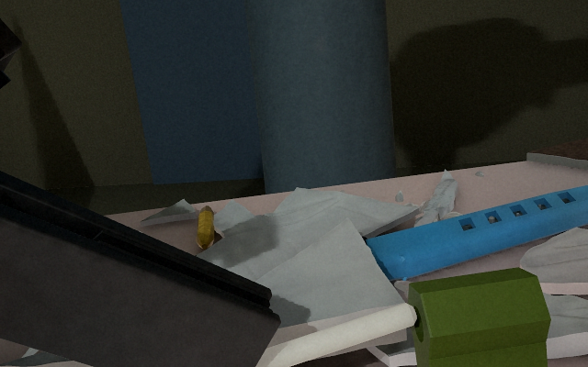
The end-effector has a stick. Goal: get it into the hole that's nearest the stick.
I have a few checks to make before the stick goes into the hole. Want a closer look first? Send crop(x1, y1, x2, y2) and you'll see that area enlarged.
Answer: crop(310, 200, 460, 350)
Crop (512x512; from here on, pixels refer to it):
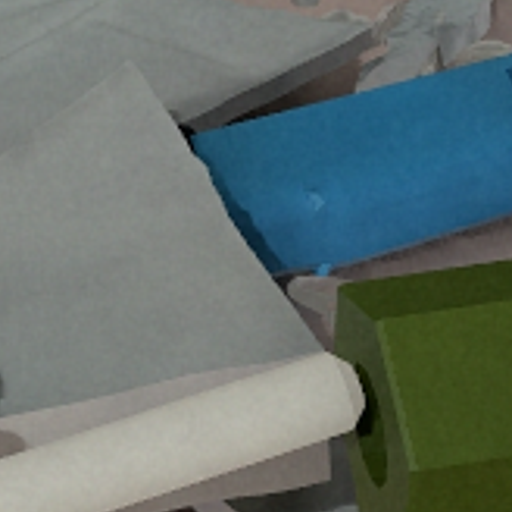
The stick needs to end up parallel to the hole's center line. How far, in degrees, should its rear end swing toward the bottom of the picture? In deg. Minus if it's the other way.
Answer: -9
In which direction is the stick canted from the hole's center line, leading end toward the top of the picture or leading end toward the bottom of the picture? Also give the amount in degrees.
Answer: 9° up
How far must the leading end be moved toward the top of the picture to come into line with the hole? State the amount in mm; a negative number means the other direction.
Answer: -4
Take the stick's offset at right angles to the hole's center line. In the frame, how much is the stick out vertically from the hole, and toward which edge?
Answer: 4 mm, toward the top edge
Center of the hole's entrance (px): (368,425)
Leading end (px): (355,385)
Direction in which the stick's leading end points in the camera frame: [0.95, -0.29, 0.09]
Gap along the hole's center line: 1 mm
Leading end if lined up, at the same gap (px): (362,426)
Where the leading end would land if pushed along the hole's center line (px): (362,384)
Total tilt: 9°
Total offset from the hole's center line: 4 mm
